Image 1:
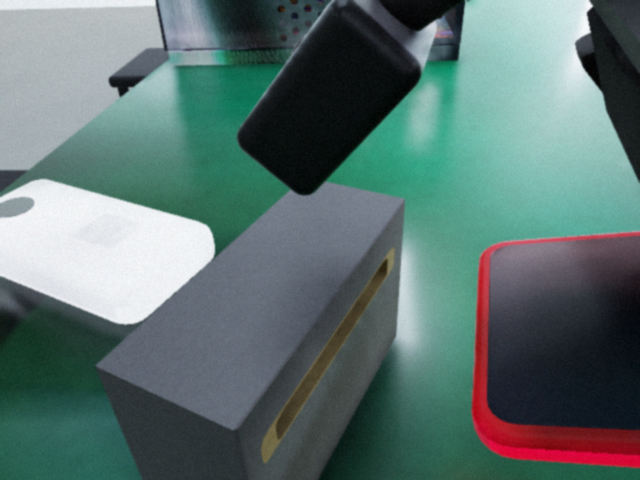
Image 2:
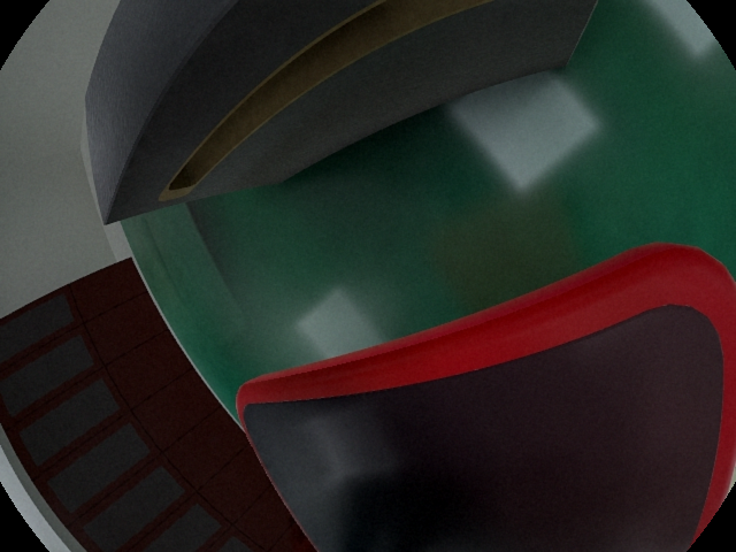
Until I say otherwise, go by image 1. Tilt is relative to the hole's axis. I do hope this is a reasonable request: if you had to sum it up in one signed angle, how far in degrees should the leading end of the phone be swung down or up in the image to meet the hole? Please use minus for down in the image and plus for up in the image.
+18°
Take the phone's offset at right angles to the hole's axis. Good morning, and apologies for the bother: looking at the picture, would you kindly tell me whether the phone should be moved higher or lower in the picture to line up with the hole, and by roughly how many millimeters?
Lower, by 14.7 mm
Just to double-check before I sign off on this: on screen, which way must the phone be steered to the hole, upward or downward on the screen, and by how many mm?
Downward, 14.7 mm
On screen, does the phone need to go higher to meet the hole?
No
